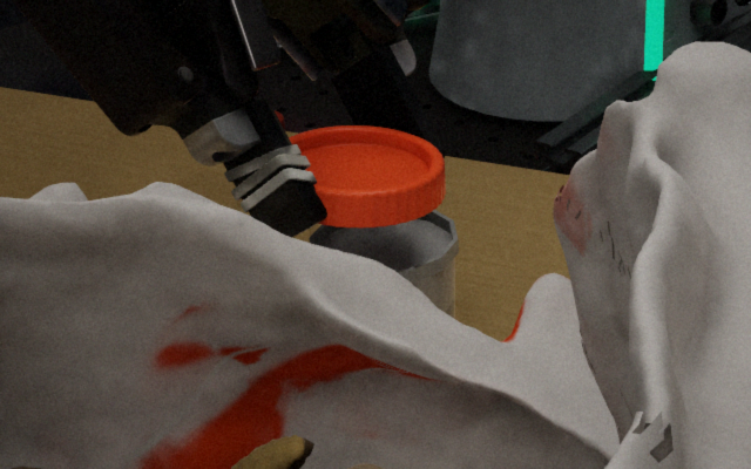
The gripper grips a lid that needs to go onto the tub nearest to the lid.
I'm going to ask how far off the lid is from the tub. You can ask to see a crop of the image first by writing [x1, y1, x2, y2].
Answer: [200, 30, 570, 400]
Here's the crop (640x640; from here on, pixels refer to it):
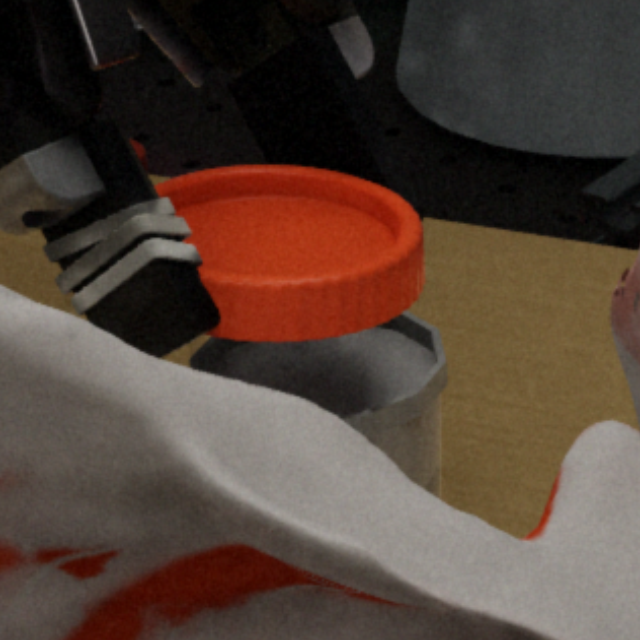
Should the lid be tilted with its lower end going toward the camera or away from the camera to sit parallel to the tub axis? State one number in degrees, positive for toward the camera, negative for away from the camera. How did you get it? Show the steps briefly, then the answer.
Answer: If it were straight, the lid would be seen about 63° from end-on
It's seen about 66° from end-on
Its upper end leans 66 - 63 = 3° away from the camera, so its lower end points toward the camera
Final answer: -3
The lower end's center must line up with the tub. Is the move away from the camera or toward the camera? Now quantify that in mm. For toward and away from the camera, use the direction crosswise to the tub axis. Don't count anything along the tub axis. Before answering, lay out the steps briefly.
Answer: Lower end at (270, 277), tub at (316, 359)
Gap along the axis ≈ 23.4 mm
Pushed straight on, it lands at (283, 399)
Its miss has a component of 35.7 px toward the camera
Scale that way ≈ 2.77 px/mm
Offset = 35.7 / 2.77 = 12.9 mm
Final answer: 12.9 mm away
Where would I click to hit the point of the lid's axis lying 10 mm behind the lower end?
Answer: (271, 222)
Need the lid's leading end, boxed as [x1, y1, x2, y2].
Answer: [115, 215, 424, 343]
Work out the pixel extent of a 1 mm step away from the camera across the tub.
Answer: 2.7
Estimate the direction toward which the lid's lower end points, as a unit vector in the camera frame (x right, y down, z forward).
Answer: [-0.02, 0.90, 0.43]
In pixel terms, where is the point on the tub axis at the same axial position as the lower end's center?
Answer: (304, 239)
